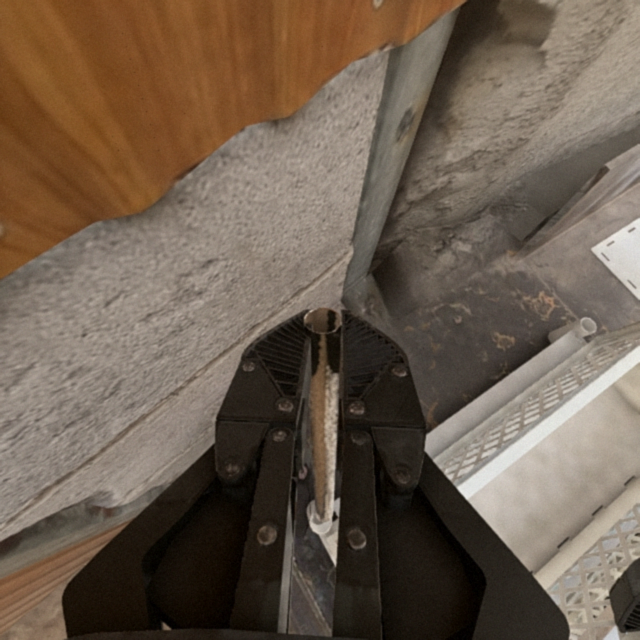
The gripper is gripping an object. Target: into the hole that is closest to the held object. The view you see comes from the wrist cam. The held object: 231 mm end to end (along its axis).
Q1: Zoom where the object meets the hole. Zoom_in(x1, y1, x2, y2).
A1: zoom_in(280, 460, 380, 560)
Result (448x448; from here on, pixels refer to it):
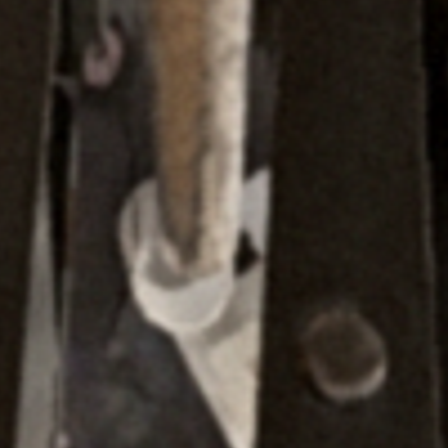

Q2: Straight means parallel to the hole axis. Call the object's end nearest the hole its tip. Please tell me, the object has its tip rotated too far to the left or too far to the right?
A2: Too far to the right.

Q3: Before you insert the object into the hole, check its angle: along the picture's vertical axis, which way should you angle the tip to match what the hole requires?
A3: Up

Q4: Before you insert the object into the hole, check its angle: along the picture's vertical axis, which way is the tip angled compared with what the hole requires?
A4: Down

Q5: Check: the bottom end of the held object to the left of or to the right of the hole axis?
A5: Right

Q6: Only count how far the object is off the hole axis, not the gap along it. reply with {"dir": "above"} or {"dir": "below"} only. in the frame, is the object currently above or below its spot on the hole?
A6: {"dir": "above"}
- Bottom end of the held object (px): (198, 234)
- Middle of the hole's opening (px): (183, 274)
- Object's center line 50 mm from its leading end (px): (197, 136)
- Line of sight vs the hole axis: 12°
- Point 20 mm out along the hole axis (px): (192, 297)
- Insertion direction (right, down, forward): [-0.09, 0.35, 0.93]
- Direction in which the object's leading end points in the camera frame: [0.01, 0.73, 0.68]
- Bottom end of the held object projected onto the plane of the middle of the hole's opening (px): (193, 225)
